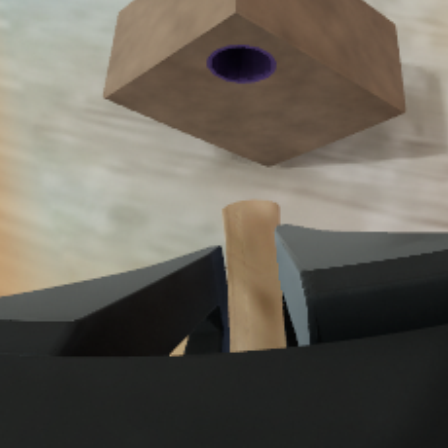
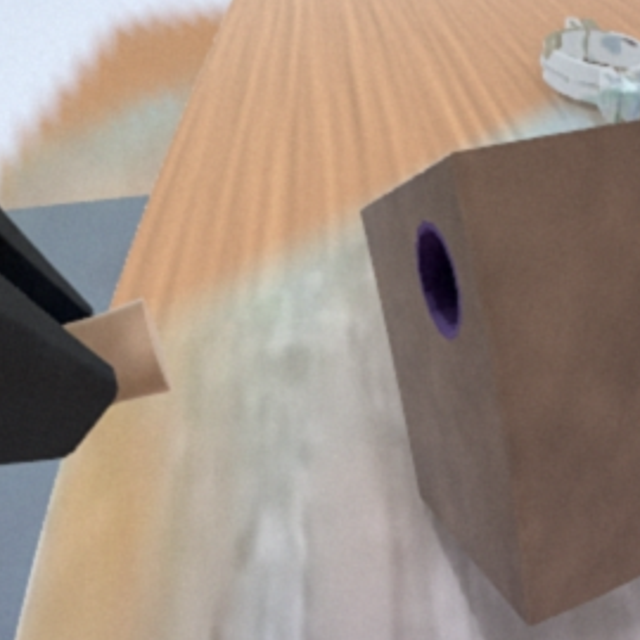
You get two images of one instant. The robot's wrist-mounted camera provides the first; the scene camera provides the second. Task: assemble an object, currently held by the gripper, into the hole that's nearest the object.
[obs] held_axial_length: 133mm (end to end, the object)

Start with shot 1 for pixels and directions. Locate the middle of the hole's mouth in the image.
(241, 64)

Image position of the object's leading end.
(250, 209)

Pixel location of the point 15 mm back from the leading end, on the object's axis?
(255, 282)

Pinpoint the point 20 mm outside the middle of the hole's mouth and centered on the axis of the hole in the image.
(237, 141)

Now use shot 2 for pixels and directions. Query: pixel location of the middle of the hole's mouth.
(437, 280)

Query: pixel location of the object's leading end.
(157, 344)

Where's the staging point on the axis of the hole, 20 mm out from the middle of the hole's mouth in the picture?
(294, 314)

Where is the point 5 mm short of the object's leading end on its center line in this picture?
(119, 356)

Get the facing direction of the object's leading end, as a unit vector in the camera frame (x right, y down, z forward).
[0.94, -0.29, 0.17]

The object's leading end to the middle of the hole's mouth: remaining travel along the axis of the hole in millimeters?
37.5 mm

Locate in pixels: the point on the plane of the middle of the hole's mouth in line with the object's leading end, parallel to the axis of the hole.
(450, 277)

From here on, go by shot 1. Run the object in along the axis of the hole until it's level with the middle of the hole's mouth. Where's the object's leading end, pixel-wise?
(256, 54)

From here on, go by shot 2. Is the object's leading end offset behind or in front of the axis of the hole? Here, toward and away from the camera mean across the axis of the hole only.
In front

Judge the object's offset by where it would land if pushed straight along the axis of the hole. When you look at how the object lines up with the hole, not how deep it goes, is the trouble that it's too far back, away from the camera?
No

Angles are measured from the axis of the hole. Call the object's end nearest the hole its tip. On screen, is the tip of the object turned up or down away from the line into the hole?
up

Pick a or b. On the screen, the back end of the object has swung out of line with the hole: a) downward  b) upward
a

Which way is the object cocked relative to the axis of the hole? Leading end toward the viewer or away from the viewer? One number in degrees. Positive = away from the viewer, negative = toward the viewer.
4

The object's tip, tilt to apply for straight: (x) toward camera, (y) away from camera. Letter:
x

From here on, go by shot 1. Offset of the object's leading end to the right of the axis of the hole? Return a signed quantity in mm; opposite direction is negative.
3.5

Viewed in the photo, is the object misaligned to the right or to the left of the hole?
Right

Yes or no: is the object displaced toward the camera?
Yes

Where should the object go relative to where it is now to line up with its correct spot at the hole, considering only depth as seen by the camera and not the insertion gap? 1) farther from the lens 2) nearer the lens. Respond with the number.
1

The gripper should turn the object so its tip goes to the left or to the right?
So the tip goes to the right.
